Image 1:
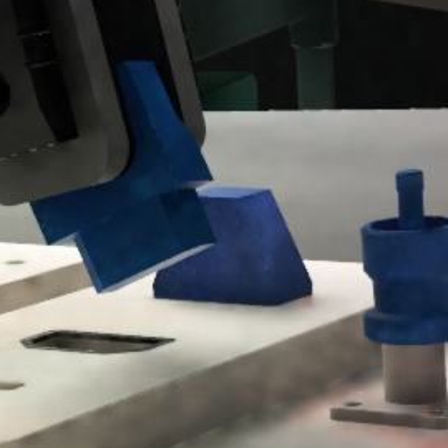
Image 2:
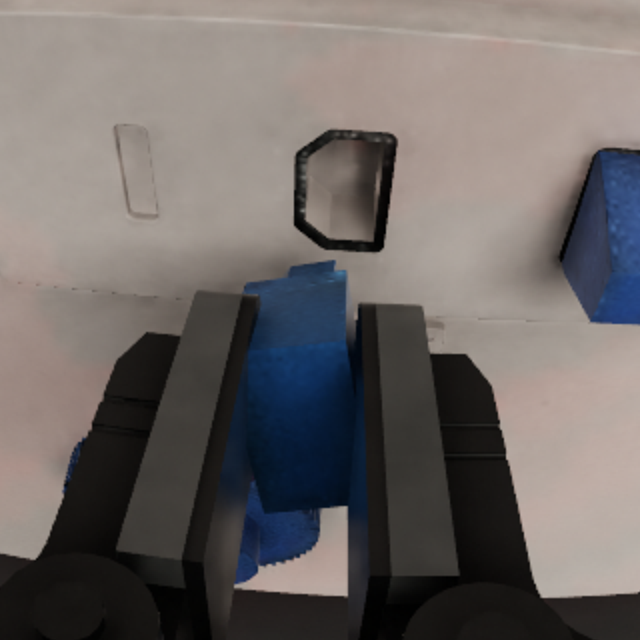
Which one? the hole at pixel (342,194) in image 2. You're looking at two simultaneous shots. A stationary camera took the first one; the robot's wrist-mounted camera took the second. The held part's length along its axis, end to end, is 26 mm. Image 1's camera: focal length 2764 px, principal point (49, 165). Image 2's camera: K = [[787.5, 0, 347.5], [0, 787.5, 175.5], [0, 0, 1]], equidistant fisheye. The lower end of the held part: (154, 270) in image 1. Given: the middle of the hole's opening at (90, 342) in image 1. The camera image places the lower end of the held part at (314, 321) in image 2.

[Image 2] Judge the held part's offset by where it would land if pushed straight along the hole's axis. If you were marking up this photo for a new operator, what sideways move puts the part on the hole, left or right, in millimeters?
Right, 3 mm

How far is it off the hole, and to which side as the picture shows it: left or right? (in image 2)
3 mm to the left

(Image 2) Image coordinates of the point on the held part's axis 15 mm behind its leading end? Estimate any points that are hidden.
(308, 378)

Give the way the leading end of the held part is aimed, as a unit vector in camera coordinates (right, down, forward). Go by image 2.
[0.00, -0.28, 0.96]

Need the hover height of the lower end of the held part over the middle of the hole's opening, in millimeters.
11

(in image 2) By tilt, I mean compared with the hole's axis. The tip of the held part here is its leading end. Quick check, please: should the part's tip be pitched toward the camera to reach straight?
Yes

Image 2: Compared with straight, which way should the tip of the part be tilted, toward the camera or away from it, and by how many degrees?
Toward the camera, 25°

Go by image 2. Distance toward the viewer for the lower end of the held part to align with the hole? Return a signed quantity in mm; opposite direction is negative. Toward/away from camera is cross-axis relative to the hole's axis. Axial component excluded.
13

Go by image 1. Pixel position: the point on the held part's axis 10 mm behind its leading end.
(125, 202)

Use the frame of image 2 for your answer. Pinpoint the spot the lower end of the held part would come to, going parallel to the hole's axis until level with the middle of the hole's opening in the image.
(319, 259)

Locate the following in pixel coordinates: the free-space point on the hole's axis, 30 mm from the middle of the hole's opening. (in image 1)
(79, 128)

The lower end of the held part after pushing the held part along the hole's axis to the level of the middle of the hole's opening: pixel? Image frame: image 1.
(158, 352)

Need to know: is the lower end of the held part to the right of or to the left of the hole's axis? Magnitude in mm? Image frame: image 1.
9 mm right

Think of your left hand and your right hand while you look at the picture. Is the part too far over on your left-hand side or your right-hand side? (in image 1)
It's too far over on the right-hand side.
